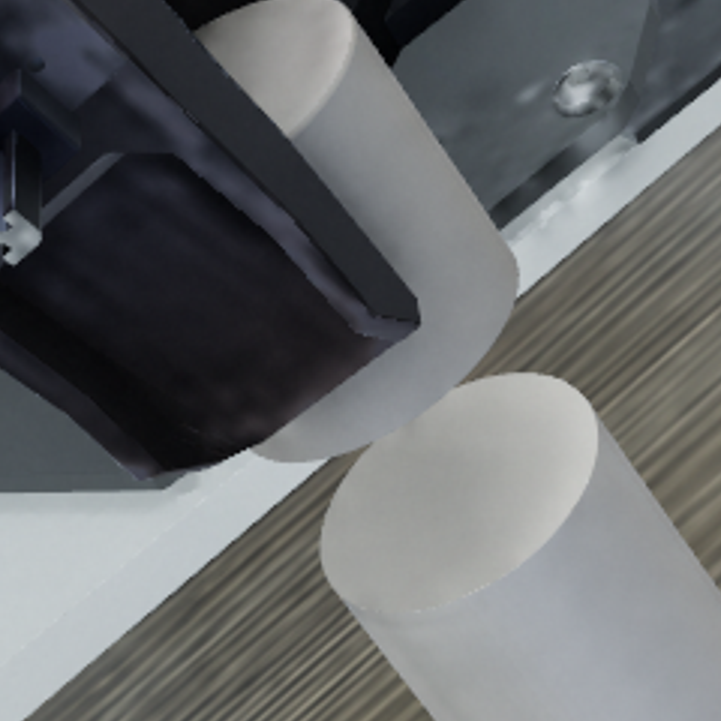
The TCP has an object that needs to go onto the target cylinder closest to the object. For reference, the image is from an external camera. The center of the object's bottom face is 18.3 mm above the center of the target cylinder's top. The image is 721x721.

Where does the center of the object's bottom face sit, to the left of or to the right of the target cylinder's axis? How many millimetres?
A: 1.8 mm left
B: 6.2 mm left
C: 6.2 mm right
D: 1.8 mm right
D

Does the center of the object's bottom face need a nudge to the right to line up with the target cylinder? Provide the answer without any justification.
no

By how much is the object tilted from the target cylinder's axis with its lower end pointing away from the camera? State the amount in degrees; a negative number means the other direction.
-5

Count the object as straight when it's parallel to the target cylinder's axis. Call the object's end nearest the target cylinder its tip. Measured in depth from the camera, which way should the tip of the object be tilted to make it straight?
Away from the camera

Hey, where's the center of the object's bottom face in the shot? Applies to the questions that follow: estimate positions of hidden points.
[375, 345]

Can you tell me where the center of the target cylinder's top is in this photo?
[456, 490]

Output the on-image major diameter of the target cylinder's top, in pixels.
312 px

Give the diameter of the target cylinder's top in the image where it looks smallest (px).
187 px

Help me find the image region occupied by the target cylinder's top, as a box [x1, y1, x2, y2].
[319, 374, 597, 610]

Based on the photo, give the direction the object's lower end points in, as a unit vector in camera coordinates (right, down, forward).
[0.53, 0.70, 0.49]

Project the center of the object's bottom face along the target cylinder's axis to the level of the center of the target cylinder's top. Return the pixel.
[473, 479]
